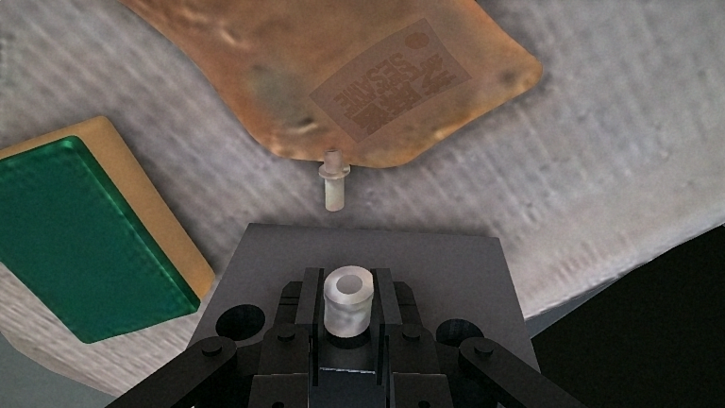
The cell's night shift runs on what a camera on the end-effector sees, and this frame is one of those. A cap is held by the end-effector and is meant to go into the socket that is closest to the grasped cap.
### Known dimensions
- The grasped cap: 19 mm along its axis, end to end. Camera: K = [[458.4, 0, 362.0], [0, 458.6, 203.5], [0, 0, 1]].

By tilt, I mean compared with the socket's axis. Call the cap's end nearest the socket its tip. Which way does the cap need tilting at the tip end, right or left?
Right

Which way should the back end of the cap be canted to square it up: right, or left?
It should be canted left.

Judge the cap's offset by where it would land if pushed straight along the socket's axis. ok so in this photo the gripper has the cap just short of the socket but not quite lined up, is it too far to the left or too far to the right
too far to the left

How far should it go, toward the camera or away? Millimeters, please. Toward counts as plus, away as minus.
-3.8 mm
